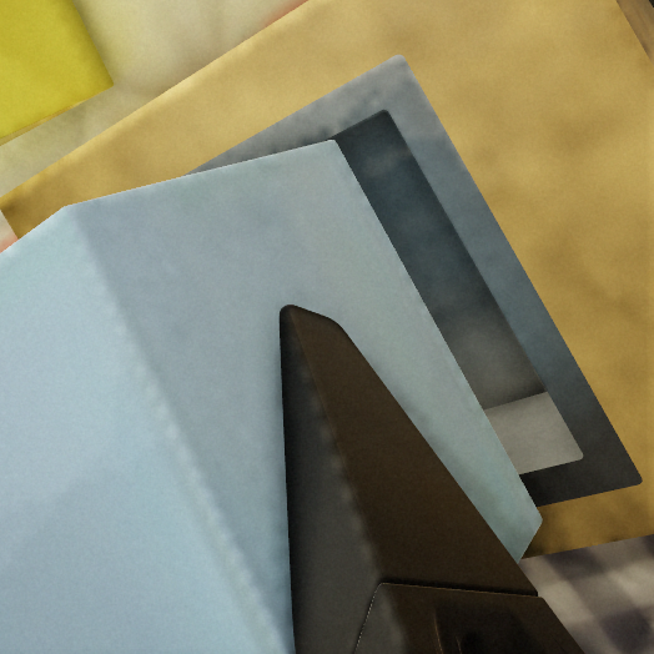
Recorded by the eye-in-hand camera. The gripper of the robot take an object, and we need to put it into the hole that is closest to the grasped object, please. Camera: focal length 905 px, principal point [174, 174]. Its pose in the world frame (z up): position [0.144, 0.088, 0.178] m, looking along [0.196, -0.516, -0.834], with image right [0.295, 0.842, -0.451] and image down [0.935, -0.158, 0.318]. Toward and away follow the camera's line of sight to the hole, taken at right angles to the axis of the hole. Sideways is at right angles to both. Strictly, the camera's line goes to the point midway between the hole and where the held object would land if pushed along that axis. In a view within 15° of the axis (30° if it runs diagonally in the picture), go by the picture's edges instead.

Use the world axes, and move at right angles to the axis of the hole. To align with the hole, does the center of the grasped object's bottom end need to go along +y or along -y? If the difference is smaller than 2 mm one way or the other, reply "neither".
+y

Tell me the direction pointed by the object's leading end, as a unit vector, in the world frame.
[0.21, 0.10, -0.97]

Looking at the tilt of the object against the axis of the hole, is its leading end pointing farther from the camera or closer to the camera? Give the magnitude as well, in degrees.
Farther, 5°

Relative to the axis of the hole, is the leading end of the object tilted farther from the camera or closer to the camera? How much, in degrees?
Farther, 5°

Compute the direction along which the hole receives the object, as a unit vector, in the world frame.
[0.00, 0.00, -1.00]

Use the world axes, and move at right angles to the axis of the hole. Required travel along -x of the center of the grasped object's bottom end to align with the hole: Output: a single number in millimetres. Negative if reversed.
+2.8

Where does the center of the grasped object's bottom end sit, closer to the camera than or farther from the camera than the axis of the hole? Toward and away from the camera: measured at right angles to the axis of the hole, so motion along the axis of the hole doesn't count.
Farther

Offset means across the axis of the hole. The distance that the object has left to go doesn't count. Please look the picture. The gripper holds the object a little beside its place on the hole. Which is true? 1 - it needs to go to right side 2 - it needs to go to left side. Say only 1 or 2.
1

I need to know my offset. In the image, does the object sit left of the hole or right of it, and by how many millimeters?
Left of it, 1.2 mm

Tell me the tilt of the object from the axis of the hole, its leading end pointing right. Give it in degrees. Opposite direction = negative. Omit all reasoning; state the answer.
+12

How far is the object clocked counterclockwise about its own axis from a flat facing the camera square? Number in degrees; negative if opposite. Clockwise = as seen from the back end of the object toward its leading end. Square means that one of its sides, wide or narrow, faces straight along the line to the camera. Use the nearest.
-7

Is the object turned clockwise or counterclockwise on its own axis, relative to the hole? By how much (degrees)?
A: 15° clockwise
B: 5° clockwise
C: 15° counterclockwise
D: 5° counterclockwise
D

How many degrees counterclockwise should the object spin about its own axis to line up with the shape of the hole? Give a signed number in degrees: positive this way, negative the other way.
-5
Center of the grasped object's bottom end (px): [282, 392]
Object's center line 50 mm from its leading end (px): [77, 528]
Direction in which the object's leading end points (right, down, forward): [0.58, -0.13, 0.80]
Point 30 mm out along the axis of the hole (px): [254, 448]
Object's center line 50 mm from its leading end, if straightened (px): [131, 613]
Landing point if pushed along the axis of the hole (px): [302, 363]
